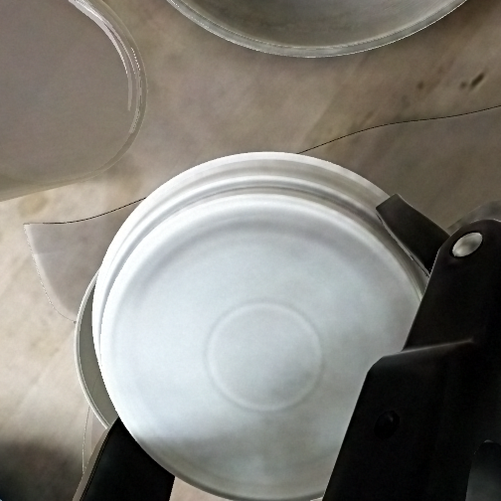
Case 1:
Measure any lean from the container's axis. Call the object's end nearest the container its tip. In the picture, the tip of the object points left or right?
right
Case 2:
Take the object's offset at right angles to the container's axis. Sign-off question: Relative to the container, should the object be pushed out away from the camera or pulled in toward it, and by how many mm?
Out away from the camera, 14.1 mm
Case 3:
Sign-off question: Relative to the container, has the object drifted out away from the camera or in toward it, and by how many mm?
In toward the camera, 14.1 mm
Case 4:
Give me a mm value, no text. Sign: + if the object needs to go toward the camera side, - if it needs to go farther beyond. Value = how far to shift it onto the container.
-14.1
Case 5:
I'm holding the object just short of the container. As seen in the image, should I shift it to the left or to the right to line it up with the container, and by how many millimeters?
To the left, 12.1 mm
